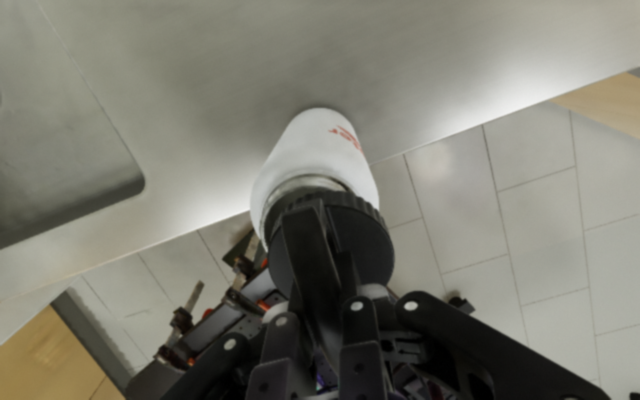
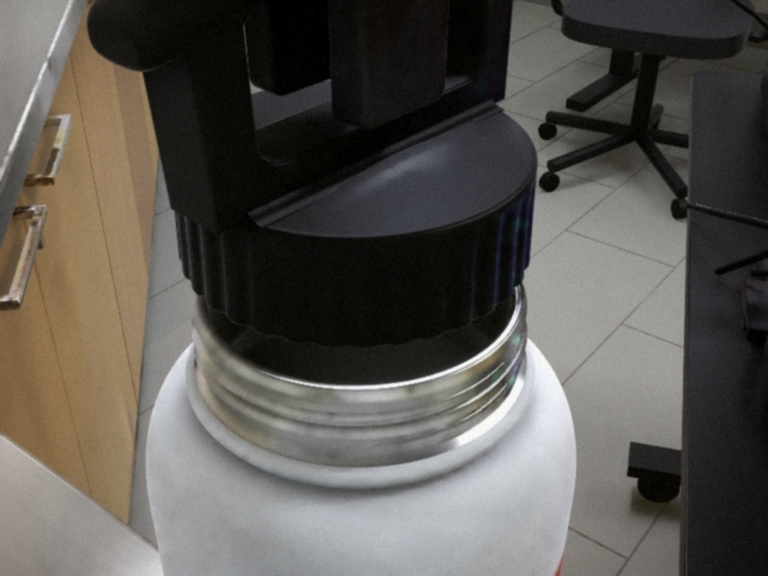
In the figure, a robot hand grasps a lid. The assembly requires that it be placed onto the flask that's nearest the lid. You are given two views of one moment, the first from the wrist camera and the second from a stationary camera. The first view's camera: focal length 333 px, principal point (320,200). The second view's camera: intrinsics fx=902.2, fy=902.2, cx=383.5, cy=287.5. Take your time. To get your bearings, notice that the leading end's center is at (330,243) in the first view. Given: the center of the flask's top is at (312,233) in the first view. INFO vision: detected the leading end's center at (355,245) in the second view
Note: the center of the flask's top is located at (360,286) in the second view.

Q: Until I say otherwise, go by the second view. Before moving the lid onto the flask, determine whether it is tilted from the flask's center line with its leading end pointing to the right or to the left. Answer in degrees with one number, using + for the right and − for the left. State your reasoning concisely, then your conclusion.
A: Leading end at (355,245)
20 mm back along its center line: (355,154)
If it were straight, that would be at (353,153)
The difference has a component of 1.4 px to the right
At about 5.35 px/mm, that's 1.4 / 5.35 = 0.3 mm
Its back end leans asin(0.3 / 20) = 1° that way, so its leading end points to the left
=> -1
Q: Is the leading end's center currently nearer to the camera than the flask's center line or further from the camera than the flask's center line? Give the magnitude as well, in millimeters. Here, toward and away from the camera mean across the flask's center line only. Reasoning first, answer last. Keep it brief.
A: The second view: leading end at (355,245), flask at (360,286)
The first view: leading end at (330,243), flask at (312,233)
Let g be the gap along the axis, d the offset away from the second view's camera, and s the offset to the right in the second view
s ≈ -0.8 mm
In the second view it looks 8.2 mm out along the axis: 0.84 g + 0.55 d = 8.2
In the first view it looks 11.3 mm across the axis (right is positive): 0.92 d - 0.4 s = 11.3
Solving: g = 1.9 mm, d = 11.9 mm
=> Further, 11.9 mm
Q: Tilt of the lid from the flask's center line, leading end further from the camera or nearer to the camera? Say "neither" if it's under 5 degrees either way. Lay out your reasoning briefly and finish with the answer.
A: Leading end at (355,245)
20 mm back along its center line: (355,154)
If it were straight, that would be at (353,153)
The difference has a component of 1.1 px nearer to the camera
At about 2.27 px/mm, that's 1.1 / 2.27 = 0.5 mm
Its back end leans asin(0.5 / 20) = 1° that way, so its leading end points further from the camera
=> neither
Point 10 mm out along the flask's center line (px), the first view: (311,242)
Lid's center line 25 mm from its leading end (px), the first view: (329,267)
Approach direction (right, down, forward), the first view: [0.02, -0.38, 0.92]
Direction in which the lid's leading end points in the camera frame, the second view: [-0.02, 0.82, 0.57]
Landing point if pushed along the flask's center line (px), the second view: (355,253)
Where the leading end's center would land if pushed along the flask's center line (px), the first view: (330,241)
